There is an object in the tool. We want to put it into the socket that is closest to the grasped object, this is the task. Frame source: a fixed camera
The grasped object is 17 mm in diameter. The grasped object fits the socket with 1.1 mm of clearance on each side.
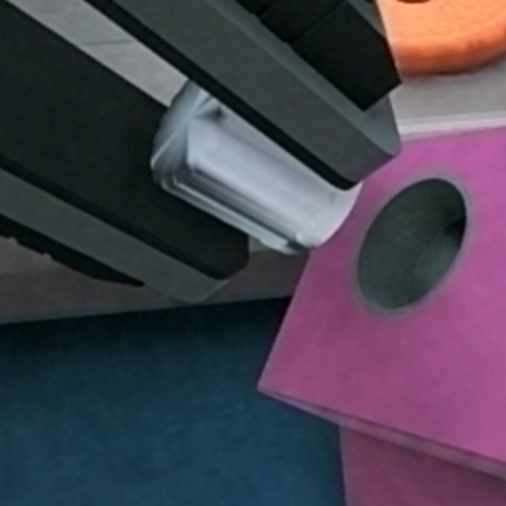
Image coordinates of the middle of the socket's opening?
(409, 241)
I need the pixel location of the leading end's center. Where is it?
(314, 188)
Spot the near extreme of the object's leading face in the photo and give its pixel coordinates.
(349, 211)
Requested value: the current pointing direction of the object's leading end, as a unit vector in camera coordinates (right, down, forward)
[0.70, 0.41, 0.59]
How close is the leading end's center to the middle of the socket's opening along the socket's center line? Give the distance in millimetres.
17.3 mm
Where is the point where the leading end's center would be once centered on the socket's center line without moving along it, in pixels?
(314, 179)
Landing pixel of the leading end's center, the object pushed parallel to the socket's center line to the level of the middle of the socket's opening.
(410, 250)
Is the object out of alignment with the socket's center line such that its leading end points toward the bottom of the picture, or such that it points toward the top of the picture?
Up
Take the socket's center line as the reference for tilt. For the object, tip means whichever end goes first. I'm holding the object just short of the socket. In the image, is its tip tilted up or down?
Up
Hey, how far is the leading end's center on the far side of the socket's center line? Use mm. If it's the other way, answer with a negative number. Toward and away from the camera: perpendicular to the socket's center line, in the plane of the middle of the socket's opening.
-1.3
